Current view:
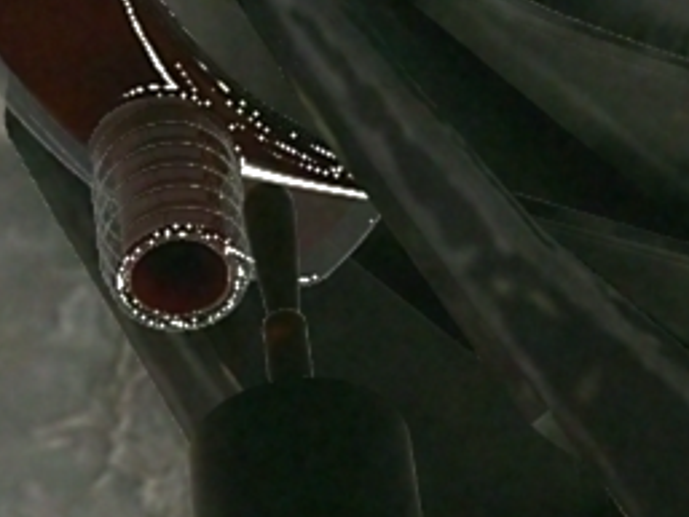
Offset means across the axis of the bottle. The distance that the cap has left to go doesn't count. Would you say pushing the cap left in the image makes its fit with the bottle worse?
No
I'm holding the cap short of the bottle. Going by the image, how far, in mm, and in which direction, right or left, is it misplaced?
7.2 mm, right
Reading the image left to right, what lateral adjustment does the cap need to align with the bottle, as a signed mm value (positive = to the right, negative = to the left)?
-7.2 mm
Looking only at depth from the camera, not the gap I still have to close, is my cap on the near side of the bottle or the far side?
It's on the near side.
